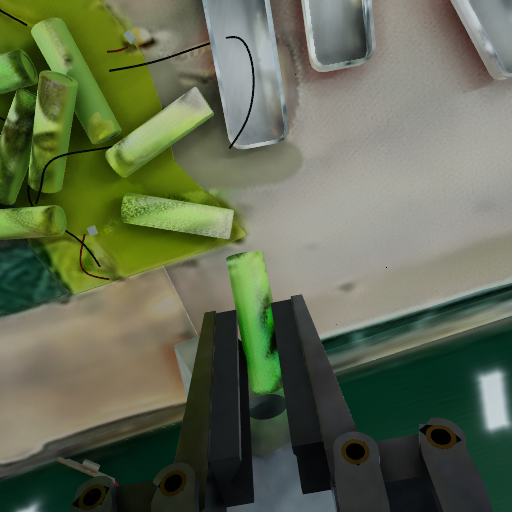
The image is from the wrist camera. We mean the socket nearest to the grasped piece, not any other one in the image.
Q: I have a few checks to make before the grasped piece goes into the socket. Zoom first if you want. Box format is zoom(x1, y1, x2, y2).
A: zoom(120, 220, 370, 470)
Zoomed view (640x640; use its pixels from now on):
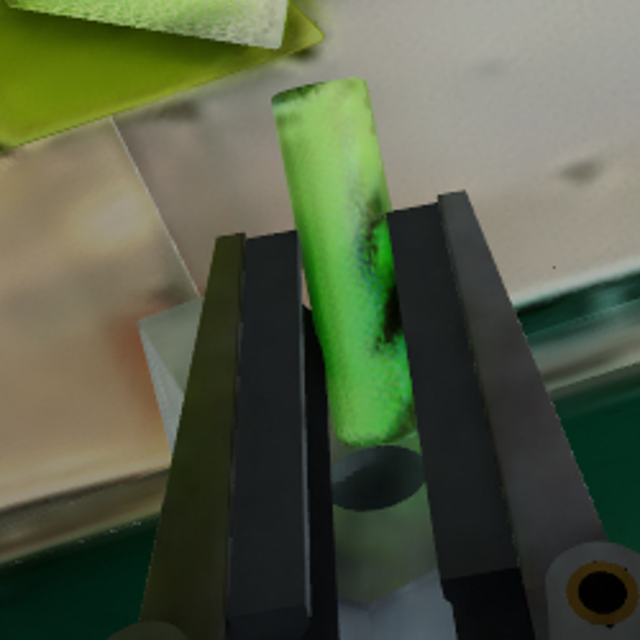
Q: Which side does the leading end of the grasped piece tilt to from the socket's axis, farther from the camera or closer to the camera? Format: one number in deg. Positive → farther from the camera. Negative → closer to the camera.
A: -19
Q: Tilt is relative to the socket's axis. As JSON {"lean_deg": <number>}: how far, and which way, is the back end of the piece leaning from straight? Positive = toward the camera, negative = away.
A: {"lean_deg": -19}
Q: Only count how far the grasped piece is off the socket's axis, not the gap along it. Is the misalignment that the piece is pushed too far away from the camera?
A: Yes
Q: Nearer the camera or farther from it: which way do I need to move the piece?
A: Nearer the camera.
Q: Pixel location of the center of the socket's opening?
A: (375, 476)
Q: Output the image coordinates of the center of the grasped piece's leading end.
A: (385, 432)
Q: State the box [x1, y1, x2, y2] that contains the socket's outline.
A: [323, 445, 427, 511]
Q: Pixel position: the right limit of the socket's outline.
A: (427, 465)
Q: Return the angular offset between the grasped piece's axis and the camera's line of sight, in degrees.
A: 77°
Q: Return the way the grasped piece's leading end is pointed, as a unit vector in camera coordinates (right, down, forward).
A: [0.19, 0.98, -0.07]
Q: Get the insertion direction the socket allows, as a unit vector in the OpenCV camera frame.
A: [0.19, 0.95, 0.25]
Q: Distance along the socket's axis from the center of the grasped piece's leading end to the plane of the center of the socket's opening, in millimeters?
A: 4.0 mm
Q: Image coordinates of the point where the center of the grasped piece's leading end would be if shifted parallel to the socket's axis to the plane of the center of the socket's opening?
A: (390, 456)
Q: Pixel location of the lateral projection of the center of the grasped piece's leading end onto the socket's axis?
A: (370, 453)
